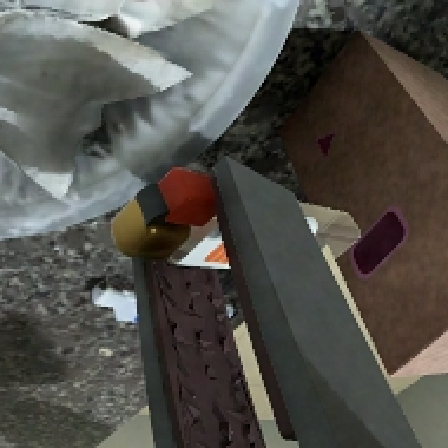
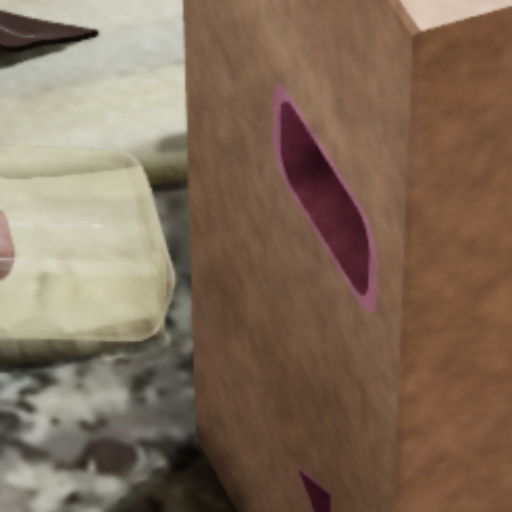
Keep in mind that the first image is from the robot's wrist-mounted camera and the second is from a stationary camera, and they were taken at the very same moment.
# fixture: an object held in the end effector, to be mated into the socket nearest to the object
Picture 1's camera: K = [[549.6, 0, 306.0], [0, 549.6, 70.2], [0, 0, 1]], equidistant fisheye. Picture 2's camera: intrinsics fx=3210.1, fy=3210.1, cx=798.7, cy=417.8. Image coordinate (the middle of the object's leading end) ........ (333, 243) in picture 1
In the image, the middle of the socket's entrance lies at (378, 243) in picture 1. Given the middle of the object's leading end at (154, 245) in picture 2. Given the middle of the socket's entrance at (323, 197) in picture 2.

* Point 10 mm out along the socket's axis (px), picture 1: (355, 238)
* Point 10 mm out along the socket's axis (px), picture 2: (230, 225)
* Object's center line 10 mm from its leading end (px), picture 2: (53, 241)
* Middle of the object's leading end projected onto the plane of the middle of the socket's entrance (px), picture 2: (330, 193)
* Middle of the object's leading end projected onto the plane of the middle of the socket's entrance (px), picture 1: (377, 251)

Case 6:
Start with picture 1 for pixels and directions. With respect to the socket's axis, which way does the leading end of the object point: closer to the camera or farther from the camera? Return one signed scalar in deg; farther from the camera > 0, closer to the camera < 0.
18

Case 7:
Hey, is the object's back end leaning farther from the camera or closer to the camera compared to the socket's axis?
Closer

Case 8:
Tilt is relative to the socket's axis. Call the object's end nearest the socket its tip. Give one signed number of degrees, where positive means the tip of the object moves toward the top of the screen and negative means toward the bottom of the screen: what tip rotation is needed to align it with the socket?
-2

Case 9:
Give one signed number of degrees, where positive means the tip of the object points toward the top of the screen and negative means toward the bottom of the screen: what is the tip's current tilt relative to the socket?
2

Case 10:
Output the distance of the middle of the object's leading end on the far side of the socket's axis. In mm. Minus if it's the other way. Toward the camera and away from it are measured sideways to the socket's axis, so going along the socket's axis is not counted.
-0.5

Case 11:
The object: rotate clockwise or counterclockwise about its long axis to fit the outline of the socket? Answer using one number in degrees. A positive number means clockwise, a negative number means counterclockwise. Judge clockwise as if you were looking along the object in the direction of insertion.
0
